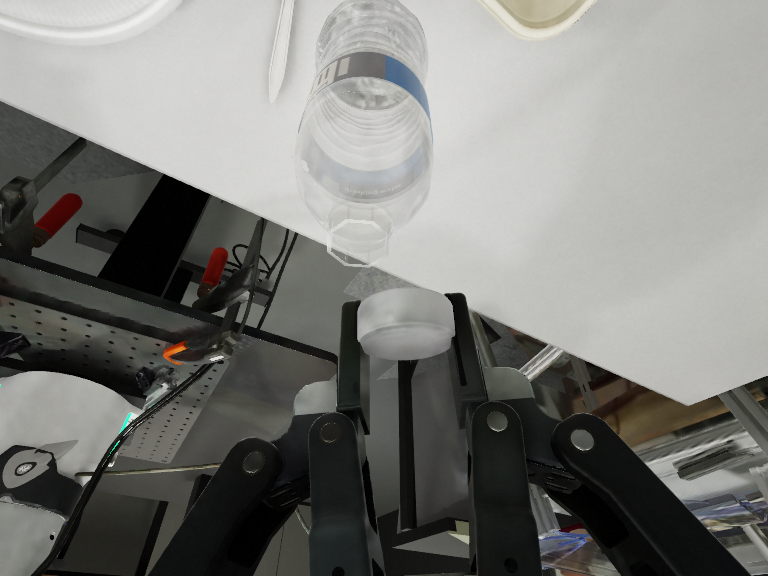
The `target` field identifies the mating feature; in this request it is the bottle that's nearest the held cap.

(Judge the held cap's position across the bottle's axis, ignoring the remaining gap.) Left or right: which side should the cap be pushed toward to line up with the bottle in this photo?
left
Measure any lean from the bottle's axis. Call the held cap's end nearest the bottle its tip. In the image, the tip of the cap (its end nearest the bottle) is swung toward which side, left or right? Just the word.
left
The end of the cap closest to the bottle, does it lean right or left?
It leans left.
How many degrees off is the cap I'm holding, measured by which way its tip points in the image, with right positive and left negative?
-2.3°
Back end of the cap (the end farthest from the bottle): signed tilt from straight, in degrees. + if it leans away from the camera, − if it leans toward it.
12.4°
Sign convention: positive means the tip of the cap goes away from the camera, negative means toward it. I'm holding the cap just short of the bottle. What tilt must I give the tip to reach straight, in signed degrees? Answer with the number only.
12.4
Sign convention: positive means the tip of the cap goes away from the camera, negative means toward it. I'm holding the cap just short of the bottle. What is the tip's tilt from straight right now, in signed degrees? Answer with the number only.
-12.4
